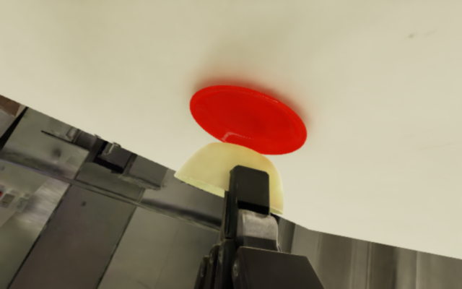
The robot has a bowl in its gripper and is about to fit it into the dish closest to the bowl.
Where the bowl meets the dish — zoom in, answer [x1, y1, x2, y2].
[130, 0, 330, 200]
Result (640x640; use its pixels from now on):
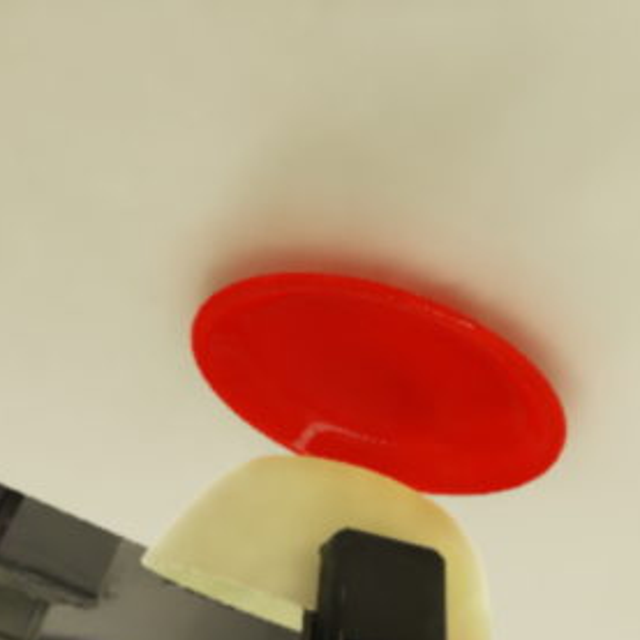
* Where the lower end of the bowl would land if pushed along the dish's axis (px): (387, 404)
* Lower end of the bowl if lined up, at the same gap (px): (339, 484)
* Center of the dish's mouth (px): (366, 405)
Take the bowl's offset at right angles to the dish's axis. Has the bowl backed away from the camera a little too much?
No
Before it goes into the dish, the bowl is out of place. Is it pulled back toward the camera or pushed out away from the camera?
Pulled back
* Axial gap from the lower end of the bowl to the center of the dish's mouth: 22.8 mm
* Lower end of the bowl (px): (360, 485)
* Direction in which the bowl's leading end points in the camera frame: [0.32, -0.90, 0.28]
